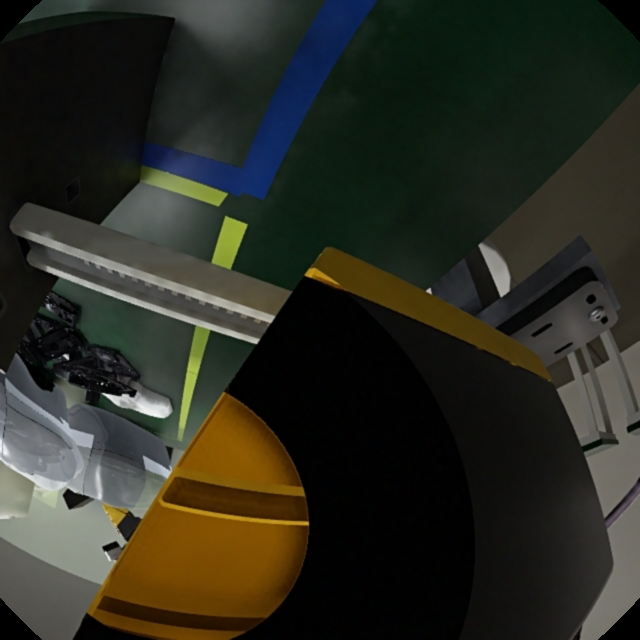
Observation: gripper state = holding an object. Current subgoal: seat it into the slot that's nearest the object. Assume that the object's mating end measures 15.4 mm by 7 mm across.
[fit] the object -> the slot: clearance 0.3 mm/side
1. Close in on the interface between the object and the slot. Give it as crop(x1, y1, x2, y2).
crop(0, 100, 250, 350)
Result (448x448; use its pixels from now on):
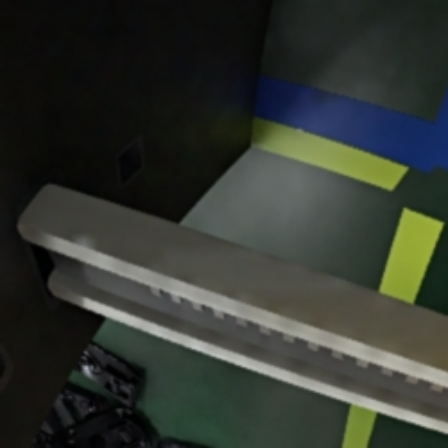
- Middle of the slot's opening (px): x=52, y=242
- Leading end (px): x=45, y=240
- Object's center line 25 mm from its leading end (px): x=199, y=295
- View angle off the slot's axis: 50°
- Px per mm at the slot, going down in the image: 7.8
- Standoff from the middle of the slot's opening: 2.8 mm
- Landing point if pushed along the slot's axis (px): x=32, y=235
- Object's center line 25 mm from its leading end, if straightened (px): x=196, y=298

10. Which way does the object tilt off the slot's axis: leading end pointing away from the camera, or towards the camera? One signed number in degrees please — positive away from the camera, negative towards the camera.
-1

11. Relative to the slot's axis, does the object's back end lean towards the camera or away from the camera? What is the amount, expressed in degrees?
1° away

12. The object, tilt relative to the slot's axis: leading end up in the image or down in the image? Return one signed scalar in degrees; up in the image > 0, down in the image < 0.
-1

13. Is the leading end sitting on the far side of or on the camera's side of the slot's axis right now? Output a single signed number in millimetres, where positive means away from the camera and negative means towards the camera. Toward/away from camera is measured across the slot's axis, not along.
-5.0

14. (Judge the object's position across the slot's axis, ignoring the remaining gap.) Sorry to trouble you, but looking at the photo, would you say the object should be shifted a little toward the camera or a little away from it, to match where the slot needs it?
away

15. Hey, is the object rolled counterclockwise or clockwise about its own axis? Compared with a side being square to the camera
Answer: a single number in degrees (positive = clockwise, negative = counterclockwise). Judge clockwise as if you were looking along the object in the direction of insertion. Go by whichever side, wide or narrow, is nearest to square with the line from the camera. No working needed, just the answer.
28

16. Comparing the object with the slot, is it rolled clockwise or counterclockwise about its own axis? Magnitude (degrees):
8° counterclockwise

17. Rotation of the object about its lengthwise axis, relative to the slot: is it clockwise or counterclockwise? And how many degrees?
8° counterclockwise
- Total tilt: 2°
